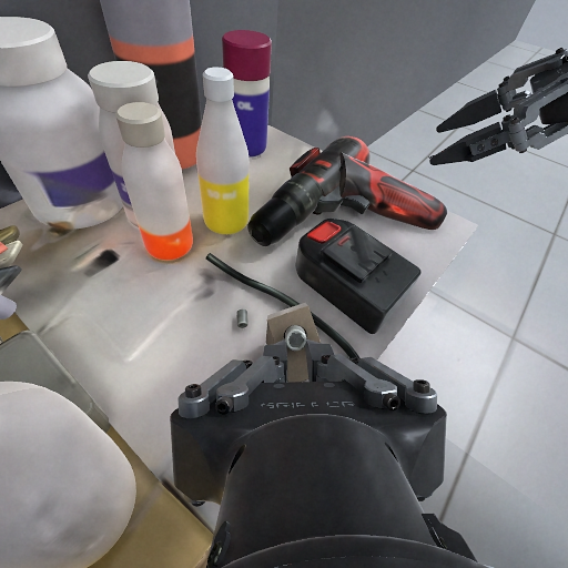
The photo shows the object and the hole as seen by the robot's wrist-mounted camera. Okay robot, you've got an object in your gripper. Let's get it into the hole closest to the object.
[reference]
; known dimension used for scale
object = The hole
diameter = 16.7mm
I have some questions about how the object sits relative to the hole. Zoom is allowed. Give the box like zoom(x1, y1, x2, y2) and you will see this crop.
zoom(230, 290, 350, 410)
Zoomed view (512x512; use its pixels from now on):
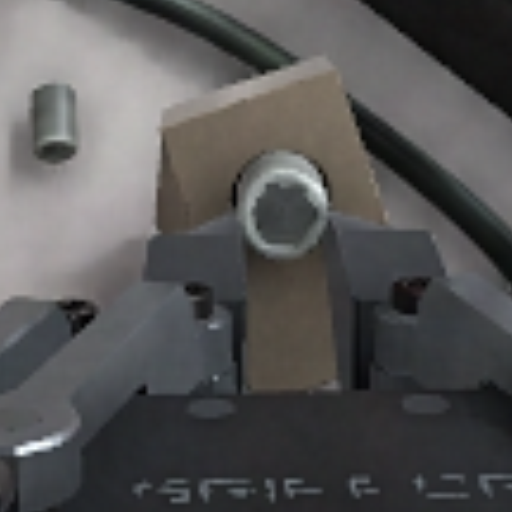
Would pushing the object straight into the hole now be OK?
No. Shift the object 1.5 mm down in the image. Then guide it straight in.
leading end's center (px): [280, 192]
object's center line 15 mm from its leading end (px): [283, 212]
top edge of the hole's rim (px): [282, 149]
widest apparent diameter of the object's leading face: 85 px
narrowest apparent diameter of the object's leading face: 83 px
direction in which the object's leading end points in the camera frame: [0.01, -0.06, 1.00]
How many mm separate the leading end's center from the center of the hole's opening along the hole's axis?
Can't tell exactly from nearly end-on: about 0 to 6 mm. A look from the side would help.
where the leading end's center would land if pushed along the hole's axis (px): [280, 191]
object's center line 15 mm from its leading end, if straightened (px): [285, 209]
